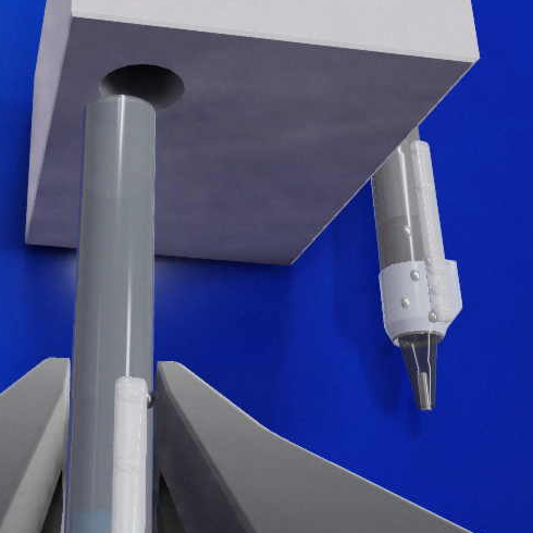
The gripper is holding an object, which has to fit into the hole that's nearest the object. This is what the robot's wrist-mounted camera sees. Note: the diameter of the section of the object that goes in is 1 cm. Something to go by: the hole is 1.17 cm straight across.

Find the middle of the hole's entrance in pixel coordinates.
(141, 89)
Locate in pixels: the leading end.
(119, 112)
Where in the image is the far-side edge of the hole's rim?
(141, 112)
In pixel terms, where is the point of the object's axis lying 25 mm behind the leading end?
(114, 286)
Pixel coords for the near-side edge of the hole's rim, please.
(142, 64)
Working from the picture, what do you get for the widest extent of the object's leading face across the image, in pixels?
72
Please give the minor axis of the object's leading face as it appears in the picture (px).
35
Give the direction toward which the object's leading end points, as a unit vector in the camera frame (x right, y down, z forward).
[0.03, -0.95, 0.31]
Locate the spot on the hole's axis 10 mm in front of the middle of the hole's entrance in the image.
(141, 152)
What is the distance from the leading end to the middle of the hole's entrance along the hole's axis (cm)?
0.34
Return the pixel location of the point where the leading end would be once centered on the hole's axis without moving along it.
(141, 110)
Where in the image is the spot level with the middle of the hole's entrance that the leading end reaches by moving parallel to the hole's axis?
(119, 91)
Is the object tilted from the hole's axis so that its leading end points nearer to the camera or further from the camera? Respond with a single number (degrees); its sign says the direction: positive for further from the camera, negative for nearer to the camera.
-4
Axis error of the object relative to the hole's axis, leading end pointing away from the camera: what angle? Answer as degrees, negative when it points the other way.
-4
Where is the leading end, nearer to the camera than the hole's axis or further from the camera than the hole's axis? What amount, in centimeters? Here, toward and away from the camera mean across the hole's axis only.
0.05 cm further
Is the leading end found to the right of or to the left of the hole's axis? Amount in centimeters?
0.31 cm left
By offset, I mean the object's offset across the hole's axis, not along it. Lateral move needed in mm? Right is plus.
3.1 mm
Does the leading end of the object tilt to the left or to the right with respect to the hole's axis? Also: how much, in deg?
1° right
